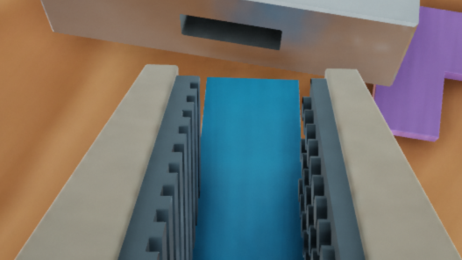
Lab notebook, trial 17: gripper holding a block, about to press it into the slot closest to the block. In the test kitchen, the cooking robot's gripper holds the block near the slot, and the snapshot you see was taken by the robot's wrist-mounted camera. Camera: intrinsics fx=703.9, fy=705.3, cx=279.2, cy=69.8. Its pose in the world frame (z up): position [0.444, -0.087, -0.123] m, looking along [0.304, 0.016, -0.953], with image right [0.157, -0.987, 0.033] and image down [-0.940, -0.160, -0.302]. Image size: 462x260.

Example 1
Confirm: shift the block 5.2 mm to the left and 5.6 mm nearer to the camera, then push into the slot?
Not yet. Tilt the block's rear end 6 degrees to the left and 20 degrees further from the camera, pivoting on its leading end. Turn it 2 degrees clockwise, as seen from its rear end. Then make that move, and push it straight in.
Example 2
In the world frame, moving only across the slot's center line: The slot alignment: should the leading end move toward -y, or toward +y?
+y
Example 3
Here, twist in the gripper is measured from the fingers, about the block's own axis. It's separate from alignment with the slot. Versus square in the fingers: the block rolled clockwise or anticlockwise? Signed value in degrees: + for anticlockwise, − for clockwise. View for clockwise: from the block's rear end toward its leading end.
-1
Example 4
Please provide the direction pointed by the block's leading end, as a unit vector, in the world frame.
[0.85, 0.13, -0.52]
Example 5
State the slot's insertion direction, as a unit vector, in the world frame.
[0.98, 0.00, -0.21]
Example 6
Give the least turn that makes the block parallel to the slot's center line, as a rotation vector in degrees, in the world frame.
[-2, -19, -7]
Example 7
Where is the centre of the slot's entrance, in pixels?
(230, 32)
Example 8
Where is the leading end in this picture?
(252, 87)
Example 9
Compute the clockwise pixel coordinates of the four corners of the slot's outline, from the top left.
(179, 13), (282, 30), (279, 50), (181, 34)
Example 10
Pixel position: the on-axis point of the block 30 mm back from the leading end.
(247, 244)
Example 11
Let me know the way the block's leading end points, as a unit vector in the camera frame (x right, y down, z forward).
[-0.01, -0.66, 0.75]
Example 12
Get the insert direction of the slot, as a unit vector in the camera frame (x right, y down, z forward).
[0.15, -0.85, 0.50]
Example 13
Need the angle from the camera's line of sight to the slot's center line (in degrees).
58 degrees
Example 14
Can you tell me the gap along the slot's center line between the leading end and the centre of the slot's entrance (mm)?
6.0 mm
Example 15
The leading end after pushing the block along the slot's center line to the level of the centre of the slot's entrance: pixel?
(258, 56)
